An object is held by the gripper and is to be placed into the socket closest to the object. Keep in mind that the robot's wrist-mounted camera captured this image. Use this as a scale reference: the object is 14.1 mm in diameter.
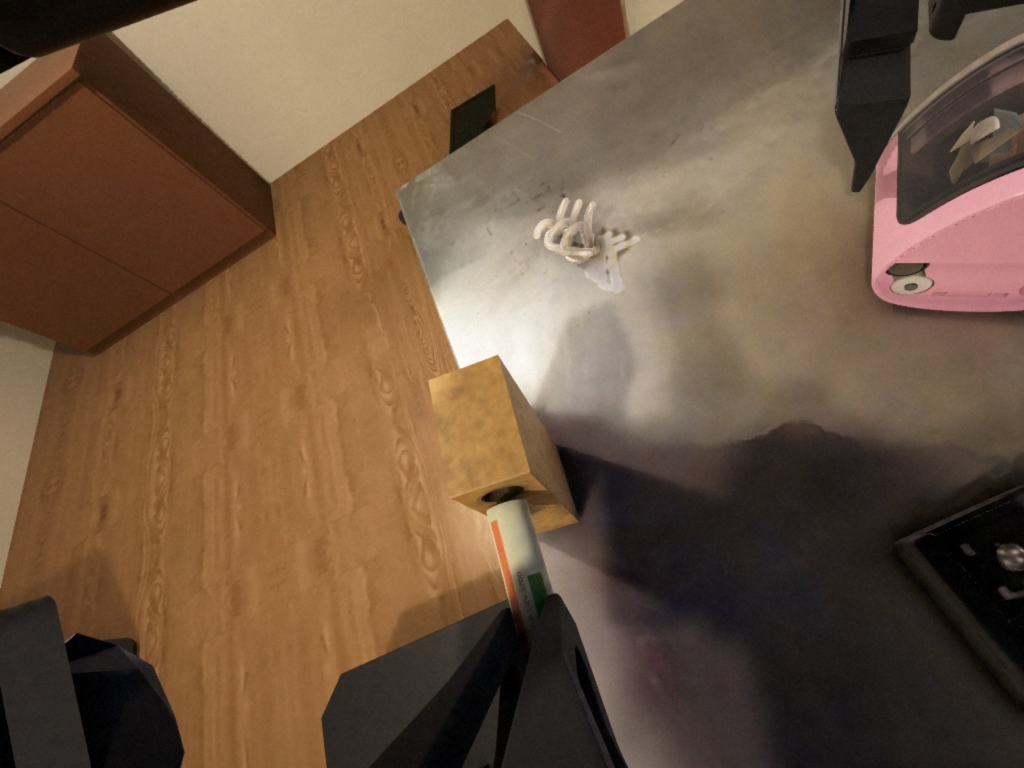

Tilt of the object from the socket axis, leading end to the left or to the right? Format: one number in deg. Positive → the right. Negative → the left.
-1.9

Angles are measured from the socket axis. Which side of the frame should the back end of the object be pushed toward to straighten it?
Left

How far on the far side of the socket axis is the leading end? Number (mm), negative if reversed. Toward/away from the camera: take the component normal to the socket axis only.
+3.7

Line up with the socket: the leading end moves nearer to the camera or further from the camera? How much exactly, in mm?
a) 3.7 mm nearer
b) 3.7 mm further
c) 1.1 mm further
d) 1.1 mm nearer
a

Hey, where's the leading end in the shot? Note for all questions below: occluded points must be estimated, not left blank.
(505, 503)

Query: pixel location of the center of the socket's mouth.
(503, 494)

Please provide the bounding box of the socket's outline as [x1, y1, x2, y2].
[481, 486, 524, 502]

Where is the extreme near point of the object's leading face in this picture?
(505, 499)

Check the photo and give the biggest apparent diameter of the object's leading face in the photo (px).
41

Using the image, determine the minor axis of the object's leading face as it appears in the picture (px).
8

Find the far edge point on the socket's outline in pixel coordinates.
(504, 499)

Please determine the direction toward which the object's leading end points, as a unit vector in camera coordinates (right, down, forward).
[-0.27, -0.86, 0.43]

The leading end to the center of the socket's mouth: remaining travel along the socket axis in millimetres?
2.5 mm

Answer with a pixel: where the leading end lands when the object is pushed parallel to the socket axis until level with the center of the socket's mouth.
(504, 496)

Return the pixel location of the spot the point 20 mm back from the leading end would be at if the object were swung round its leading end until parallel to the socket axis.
(520, 564)
